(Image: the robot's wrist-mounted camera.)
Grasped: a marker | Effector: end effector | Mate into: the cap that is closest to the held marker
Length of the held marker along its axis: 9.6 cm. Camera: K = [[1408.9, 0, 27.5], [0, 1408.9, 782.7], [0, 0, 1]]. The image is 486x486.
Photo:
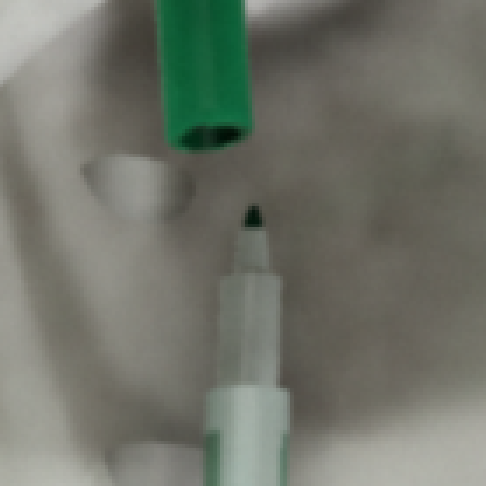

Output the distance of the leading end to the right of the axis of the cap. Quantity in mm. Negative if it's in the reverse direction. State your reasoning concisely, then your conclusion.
Leading end at (253,205), cap at (210,138)
Gap along the axis ≈ 8.2 mm
Pushed straight in, it lands at (248,132)
Its miss has a component of 38.6 px to the right
Scale that way ≈ 8.76 px/mm
Offset = 38.6 / 8.76 = 4.4 mm
Answer: 4.4

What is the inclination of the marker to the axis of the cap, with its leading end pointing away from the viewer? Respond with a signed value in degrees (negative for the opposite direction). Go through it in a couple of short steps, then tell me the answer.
If it were straight, the marker would be seen about 74° from end-on
It's seen about 73° from end-on
Its rear end leans 74 - 73 = 1° toward the viewer, so its leading end points away from the viewer
Answer: 1

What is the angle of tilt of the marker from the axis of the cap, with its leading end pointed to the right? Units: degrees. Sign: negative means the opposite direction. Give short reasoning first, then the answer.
Leading end at (253,205)
30 mm back along its center line: (245,466)
If it were straight, that would be at (272,466)
The difference has a component of 27.7 px to the left
At about 8.57 px/mm, that's 27.7 / 8.57 = 3.2 mm
Its rear end leans asin(3.2 / 30) = 6° that way, so its leading end points to the right
Answer: 6
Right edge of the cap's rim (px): (241,133)
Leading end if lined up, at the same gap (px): (215,210)
